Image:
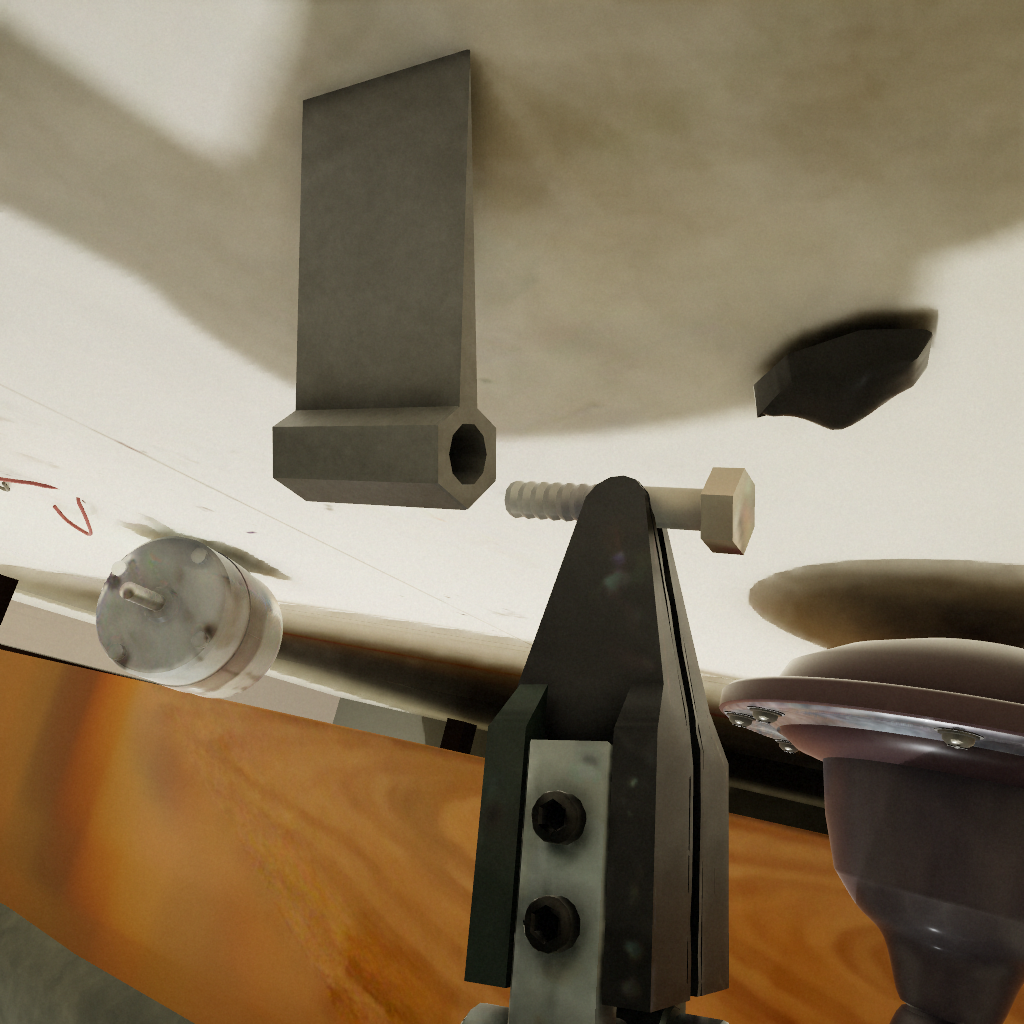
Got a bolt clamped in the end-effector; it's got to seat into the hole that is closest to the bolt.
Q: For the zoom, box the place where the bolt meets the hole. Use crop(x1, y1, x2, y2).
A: crop(320, 330, 710, 720)
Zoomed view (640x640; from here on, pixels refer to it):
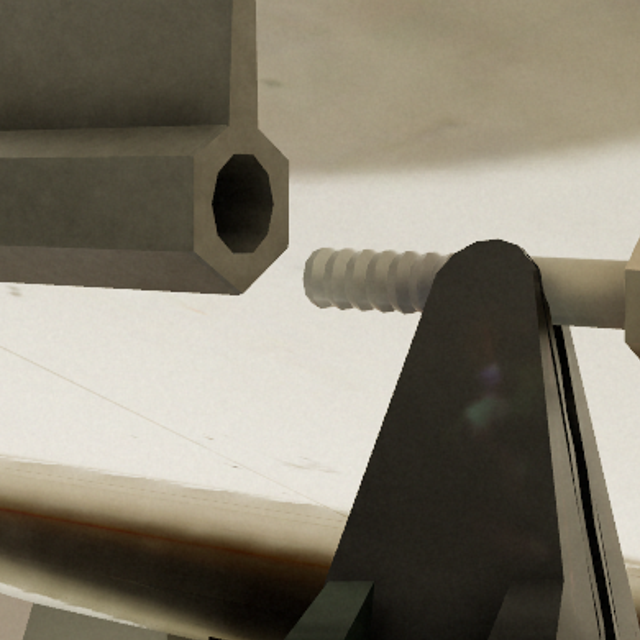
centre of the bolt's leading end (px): (316, 277)
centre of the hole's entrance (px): (243, 204)
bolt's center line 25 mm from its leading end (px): (589, 292)
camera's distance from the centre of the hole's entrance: 13.2 cm
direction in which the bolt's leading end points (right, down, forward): [-0.86, -0.06, 0.51]
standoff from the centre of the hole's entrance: 8.3 mm
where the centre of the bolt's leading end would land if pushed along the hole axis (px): (241, 273)
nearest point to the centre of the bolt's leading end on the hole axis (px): (318, 204)
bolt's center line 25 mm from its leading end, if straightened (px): (581, 289)

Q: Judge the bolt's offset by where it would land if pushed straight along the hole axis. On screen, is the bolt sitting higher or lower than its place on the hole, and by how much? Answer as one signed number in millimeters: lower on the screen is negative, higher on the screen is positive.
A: -6.3 mm

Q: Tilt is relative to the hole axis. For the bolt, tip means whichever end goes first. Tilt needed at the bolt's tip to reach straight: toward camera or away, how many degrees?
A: Away, 4°

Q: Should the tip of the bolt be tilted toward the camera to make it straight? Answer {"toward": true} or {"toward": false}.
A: {"toward": false}
